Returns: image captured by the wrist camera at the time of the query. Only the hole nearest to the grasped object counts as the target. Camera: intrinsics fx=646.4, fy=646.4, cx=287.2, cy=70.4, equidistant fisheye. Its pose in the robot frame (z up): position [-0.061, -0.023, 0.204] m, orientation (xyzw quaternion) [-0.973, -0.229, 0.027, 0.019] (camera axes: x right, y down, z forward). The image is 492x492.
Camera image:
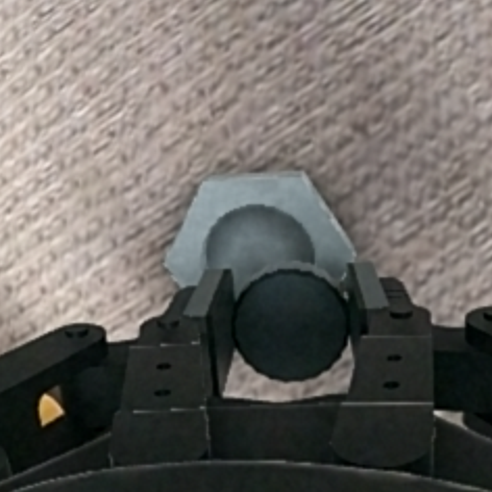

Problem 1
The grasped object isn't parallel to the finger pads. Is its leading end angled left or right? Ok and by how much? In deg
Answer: 0 degrees
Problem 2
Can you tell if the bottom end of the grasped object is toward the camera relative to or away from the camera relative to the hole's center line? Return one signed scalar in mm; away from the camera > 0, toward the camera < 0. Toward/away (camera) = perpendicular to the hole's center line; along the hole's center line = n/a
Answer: 8.9
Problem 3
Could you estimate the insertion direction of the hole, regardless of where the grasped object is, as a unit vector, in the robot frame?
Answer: [0.00, 0.00, -1.00]
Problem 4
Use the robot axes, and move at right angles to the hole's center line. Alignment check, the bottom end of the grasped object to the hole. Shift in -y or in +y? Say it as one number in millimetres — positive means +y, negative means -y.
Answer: 5.5
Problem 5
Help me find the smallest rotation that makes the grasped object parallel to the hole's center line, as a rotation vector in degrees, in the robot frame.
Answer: [6, 3, 0]
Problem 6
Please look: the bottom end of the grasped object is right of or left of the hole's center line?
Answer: Right
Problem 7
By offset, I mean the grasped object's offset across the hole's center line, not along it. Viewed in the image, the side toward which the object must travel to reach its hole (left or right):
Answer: Left
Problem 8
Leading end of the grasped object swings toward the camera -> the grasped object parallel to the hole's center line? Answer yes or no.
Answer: Yes
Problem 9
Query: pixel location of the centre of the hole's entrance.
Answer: (257, 261)
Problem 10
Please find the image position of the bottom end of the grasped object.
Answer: (292, 316)
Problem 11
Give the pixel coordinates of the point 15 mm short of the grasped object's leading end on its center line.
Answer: (290, 328)
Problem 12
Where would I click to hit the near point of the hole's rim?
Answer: (270, 206)
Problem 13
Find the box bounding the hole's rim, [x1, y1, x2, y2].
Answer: [200, 204, 315, 315]
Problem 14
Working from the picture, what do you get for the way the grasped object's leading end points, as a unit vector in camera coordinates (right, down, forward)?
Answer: [0.03, 0.17, 0.99]
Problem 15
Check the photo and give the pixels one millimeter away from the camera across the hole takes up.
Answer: 3.2
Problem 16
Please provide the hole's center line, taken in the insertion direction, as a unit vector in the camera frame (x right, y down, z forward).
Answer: [0.04, 0.05, 1.00]
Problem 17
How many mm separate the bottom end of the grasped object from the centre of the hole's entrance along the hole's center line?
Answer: Can't tell exactly from nearly end-on: about 9 to 29 mm. A side view would settle it.
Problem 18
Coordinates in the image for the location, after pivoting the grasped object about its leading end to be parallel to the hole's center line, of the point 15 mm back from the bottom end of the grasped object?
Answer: (289, 334)
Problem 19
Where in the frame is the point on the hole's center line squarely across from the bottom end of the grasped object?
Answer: (252, 275)
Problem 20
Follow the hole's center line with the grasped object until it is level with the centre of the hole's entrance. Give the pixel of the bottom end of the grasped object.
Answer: (294, 298)
